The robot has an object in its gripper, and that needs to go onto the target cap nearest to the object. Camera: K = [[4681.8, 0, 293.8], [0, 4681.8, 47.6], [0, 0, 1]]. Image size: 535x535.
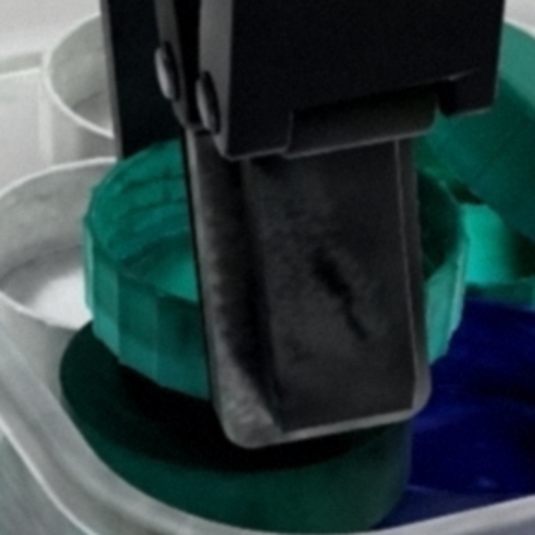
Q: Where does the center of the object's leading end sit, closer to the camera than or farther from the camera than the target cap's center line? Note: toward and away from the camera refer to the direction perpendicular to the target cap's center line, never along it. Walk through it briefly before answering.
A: Leading end at (272,315), target cap at (236,372)
Gap along the axis ≈ 4.1 mm
Pushed straight on, it lands at (270,348)
Its miss has a component of 25.7 px farther from the camera
Scale that way ≈ 5.07 px/mm
Offset = 25.7 / 5.07 = 5.1 mm
Answer: Farther
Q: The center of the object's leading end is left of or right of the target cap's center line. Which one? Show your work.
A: Leading end at (272,315), target cap at (236,372)
Gap along the axis ≈ 4.1 mm
Pushed straight on, it lands at (270,348)
Its miss has a component of 33.0 px right
Scale that way ≈ 9.41 px/mm
Offset = 33.0 / 9.41 = 3.5 mm
Answer: Right
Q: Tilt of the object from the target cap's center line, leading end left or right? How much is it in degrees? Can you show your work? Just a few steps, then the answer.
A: Leading end at (272,315)
10 mm back along its center line: (276,234)
If it were straight, that would be at (275,235)
The difference has a component of 0.4 px right
At about 9.49 px/mm, that's 0.4 / 9.49 = 0.0 mm
Its rear end leans asin(0.0 / 10) = 0° that way
Answer: 0 degrees
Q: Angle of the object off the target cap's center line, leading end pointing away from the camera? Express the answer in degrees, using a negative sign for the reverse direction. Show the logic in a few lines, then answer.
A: If it were straight, the object would be seen about 58° from end-on
It's seen about 59° from end-on
Its rear end leans 59 - 58 = 1° farther from the camera, so its leading end points closer to the camera
Answer: -1
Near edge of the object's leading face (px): (268,417)
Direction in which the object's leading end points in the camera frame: [-0.05, 0.88, 0.47]
